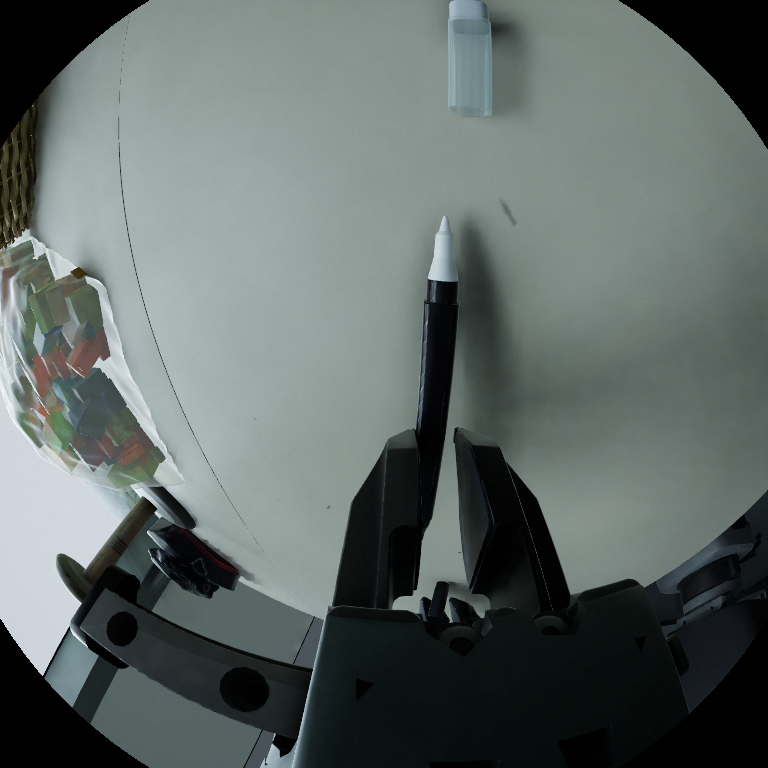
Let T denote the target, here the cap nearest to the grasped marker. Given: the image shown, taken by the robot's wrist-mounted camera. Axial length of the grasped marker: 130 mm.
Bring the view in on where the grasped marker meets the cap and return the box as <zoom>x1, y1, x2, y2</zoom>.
<zoom>300, 10, 570, 280</zoom>
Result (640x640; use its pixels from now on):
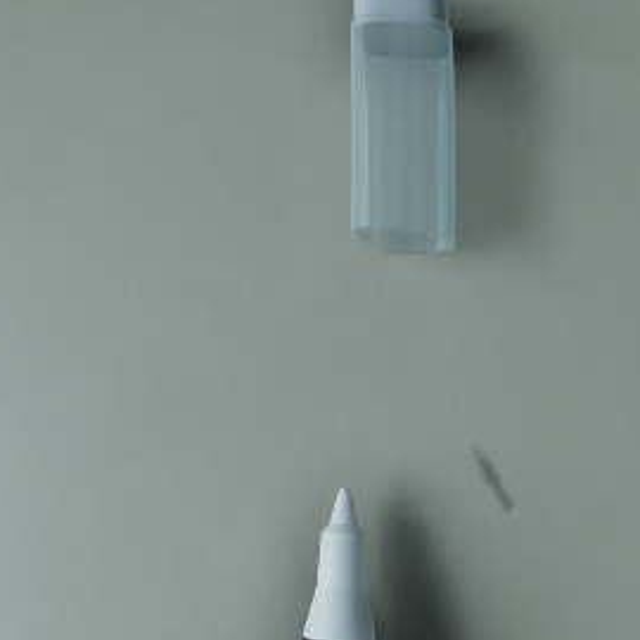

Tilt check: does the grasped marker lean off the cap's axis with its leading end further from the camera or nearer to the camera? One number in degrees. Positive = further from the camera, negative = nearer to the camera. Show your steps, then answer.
If it were straight, the grasped marker would be seen about 96° from end-on
It's seen about 85° from end-on
Its tail end leans 96 - 85 = 11° nearer to the camera, so its leading end points further from the camera
Answer: +11

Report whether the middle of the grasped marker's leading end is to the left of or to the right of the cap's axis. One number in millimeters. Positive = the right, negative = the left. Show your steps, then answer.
Leading end at [345, 486], cap at [404, 240]
Gap along the axis ≈ 28.7 mm
Pushed straight in, it lands at [354, 237]
Its miss has a component of 50.2 px to the left
Scale that way ≈ 9.8 px/mm
Offset = 50.2 / 9.8 = 5.1 mm
Answer: -5.1
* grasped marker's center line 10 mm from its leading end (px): [342, 574]
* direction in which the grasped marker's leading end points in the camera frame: [0.01, -0.90, -0.44]
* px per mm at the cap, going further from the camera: 2.1
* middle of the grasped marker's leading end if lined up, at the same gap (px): [392, 491]
